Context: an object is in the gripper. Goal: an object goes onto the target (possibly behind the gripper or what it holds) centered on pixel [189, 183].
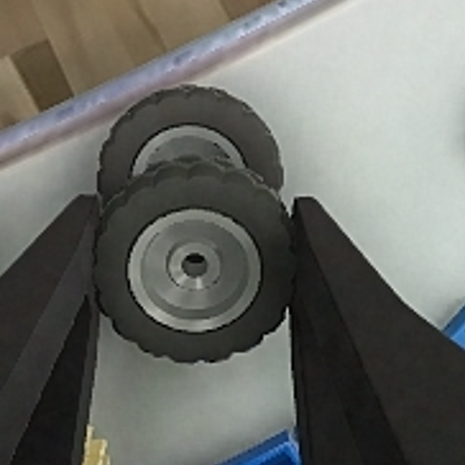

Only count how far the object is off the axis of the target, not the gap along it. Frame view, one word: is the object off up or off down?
down
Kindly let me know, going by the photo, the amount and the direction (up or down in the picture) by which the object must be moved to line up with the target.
Up, 10 mm
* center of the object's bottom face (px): (196,245)
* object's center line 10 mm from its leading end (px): (194,264)
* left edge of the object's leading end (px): (100,243)
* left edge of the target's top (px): (96,181)
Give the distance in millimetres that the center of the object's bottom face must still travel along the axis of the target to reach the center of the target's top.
Hard to tell from nearly end-on: about 0 to 11 mm. A look from the side would help.
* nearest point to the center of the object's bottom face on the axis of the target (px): (188,185)
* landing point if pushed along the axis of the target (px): (196,241)
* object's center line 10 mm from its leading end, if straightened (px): (194,263)
